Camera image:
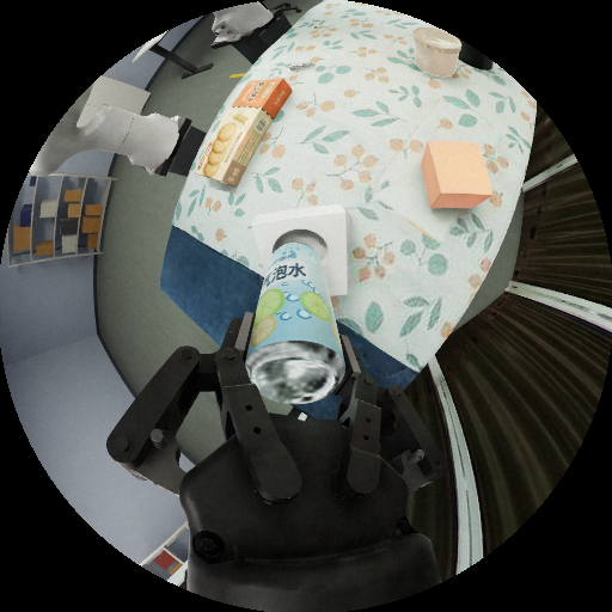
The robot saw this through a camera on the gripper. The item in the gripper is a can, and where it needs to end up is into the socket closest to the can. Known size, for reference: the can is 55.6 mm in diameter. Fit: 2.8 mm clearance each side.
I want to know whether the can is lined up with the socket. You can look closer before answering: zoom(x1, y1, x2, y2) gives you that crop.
zoom(160, 140, 460, 440)
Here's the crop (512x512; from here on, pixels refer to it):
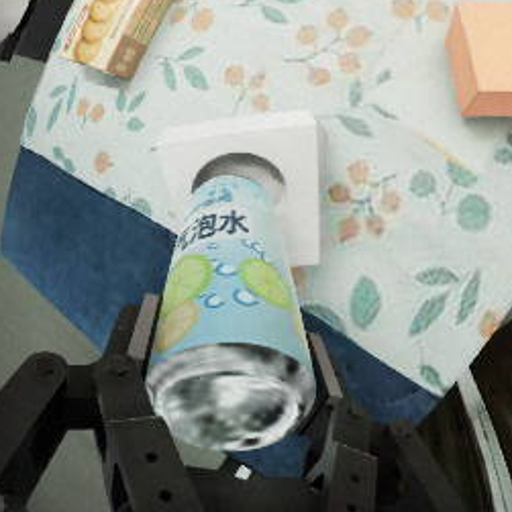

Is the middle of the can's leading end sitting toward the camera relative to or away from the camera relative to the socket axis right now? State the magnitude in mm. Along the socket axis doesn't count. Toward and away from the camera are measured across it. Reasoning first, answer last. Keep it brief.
Leading end at (230, 212), socket at (239, 196)
Gap along the axis ≈ 5.9 mm
Pushed straight in, it lands at (230, 207)
Its miss has a component of 10.8 px away from the camera
Scale that way ≈ 1.34 px/mm
Offset = 10.8 / 1.34 = 8.1 mm
Final answer: away, 8.1 mm

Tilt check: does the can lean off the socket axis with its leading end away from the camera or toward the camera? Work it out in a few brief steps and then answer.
If it were straight, the can would be seen about 33° from end-on
It's seen about 25° from end-on
Its back end leans 33 - 25 = 8° toward the camera, so its leading end points away from the camera
Final answer: away

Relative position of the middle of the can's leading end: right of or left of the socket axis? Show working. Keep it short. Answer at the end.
Leading end at (230, 212), socket at (239, 196)
Gap along the axis ≈ 5.9 mm
Pushed straight in, it lands at (230, 207)
Its miss has a component of 8.3 px left
Scale that way ≈ 1.57 px/mm
Offset = 8.3 / 1.57 = 5.3 mm
Final answer: left

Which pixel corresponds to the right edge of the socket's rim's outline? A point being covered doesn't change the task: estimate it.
(287, 198)

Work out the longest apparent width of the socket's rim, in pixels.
97 px

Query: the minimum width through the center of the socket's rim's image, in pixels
83 px

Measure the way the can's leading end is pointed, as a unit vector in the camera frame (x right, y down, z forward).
[-0.04, -0.59, 0.81]

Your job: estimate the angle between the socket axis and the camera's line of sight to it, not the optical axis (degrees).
30°

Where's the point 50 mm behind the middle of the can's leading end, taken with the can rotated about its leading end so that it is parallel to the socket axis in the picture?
(228, 263)
